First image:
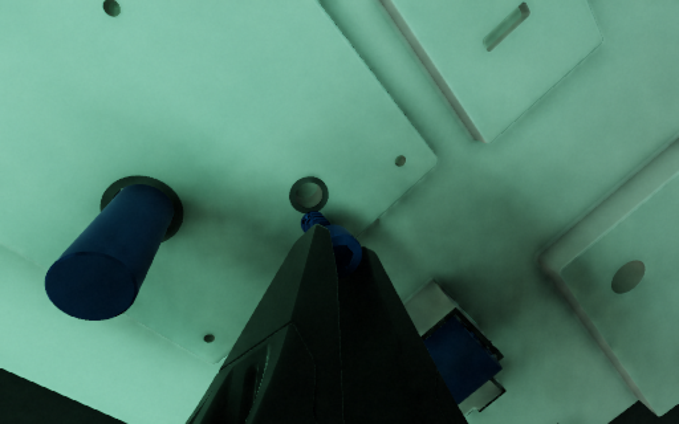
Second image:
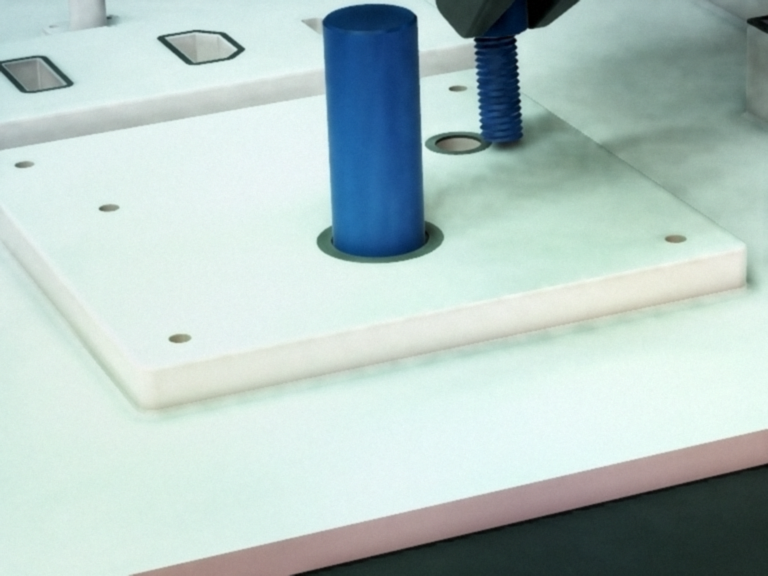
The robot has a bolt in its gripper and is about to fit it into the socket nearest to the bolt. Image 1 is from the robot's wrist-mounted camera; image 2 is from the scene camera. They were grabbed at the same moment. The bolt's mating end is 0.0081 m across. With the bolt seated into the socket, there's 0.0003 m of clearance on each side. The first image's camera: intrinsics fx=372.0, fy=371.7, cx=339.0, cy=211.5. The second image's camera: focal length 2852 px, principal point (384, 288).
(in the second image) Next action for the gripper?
Tilt the bolt's rear end 2° right and 7° closer to the camera, pivoting on its leading end. Move the bolt 8 mm left and 2 mm farther from the camera. Then push it straight in.
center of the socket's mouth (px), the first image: (309, 195)
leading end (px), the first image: (312, 221)
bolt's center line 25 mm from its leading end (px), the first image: (335, 252)
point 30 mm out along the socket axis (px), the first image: (327, 236)
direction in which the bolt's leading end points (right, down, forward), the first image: [-0.32, -0.30, 0.90]
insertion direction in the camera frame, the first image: [-0.22, -0.38, 0.90]
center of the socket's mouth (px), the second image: (458, 142)
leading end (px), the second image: (501, 136)
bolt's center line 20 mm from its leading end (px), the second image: (494, 32)
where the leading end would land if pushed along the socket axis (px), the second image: (502, 145)
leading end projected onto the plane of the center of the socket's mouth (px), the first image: (311, 219)
